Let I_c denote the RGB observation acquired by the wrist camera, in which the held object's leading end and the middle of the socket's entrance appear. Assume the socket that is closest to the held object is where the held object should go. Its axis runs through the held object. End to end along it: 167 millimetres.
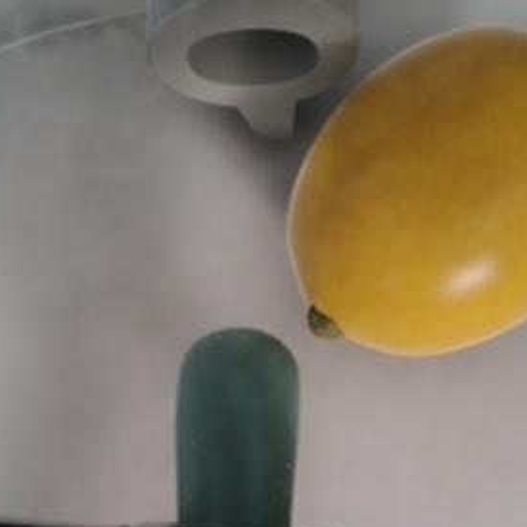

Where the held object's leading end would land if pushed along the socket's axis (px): (242, 65)
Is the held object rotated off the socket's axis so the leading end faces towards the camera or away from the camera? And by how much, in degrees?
3.5° away
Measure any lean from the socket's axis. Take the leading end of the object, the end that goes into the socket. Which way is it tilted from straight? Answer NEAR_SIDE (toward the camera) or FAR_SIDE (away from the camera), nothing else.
FAR_SIDE
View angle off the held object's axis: 77.9°
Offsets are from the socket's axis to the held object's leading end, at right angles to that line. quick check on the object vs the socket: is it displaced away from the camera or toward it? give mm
away from the camera, 2.3 mm
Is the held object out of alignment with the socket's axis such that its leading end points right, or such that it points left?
Right
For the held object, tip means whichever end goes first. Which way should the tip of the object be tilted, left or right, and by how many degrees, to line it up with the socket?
Left, 3.5 degrees
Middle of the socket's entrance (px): (253, 58)
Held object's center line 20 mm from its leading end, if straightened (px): (242, 429)
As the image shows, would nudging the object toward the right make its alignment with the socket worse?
No
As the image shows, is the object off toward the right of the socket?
No
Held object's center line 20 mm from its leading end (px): (236, 429)
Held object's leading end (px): (242, 328)
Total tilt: 5.0°
